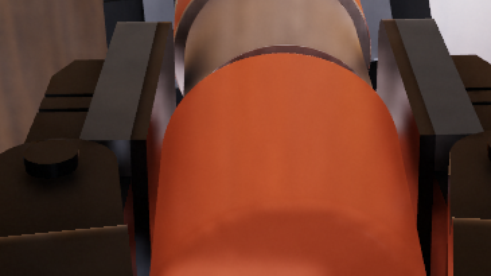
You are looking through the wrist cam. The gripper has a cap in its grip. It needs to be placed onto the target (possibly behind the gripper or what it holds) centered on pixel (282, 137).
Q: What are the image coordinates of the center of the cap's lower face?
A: (281, 158)
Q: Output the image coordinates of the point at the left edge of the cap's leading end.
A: (162, 170)
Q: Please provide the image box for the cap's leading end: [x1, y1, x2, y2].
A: [161, 52, 398, 255]
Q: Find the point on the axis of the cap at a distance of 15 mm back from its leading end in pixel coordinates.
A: (285, 237)
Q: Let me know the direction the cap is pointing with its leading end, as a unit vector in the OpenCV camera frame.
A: [-0.07, -0.42, 0.91]
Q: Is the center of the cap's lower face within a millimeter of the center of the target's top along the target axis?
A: no
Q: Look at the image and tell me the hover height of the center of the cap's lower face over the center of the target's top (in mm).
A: 6.3 mm
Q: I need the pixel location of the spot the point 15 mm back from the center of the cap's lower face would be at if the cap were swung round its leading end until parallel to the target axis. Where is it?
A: (289, 228)
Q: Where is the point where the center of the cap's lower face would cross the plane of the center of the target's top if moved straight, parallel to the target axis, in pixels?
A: (278, 132)
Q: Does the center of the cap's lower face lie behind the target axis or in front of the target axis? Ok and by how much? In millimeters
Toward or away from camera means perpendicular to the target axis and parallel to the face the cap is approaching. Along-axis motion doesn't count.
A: in front, 0.8 mm
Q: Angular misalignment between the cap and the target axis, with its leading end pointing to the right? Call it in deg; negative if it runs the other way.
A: 2
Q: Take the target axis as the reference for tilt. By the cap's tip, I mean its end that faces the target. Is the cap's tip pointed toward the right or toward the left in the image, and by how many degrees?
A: Toward the right, 2°
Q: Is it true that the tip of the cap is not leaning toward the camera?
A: No
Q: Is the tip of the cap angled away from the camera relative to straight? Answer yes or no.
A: no
